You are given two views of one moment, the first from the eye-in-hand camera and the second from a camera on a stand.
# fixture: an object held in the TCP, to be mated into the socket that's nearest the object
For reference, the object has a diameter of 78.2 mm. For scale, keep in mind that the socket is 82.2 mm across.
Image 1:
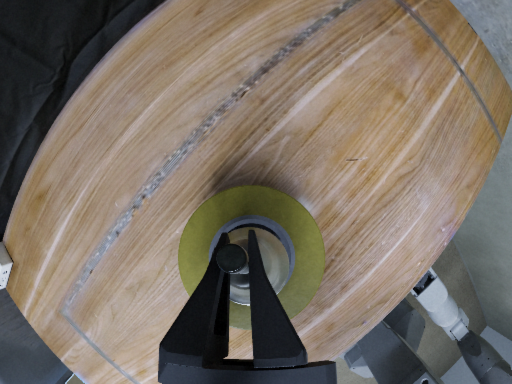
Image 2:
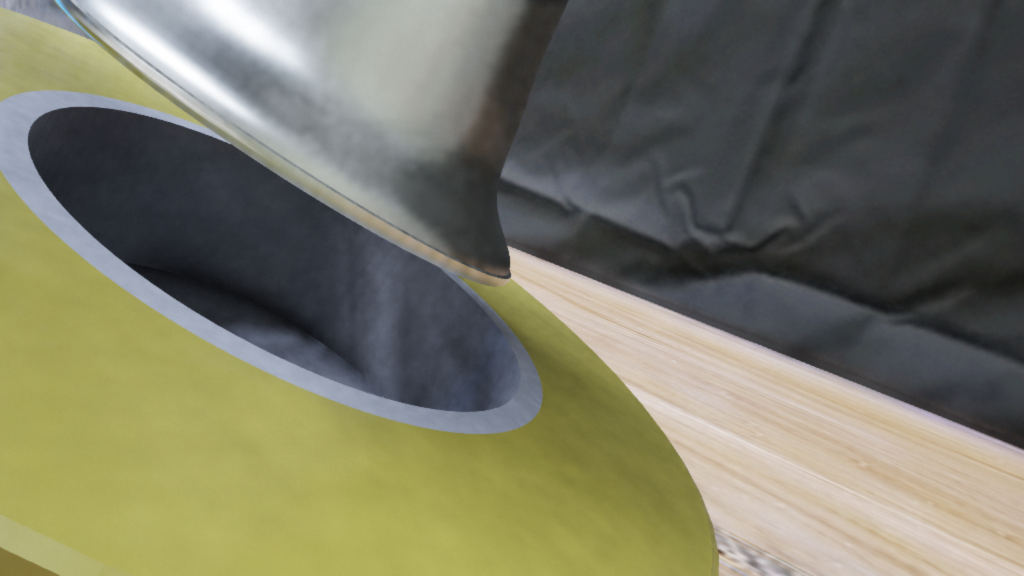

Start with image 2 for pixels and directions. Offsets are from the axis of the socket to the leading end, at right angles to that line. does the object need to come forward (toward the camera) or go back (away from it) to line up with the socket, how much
forward, 2.6 mm

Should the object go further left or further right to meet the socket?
right

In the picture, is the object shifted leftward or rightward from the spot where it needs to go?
It's shifted leftward.

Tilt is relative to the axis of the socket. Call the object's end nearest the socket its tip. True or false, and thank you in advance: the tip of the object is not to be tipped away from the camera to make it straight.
False

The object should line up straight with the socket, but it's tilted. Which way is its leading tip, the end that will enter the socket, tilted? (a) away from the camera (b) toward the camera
b

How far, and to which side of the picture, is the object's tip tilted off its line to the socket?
3° to the left
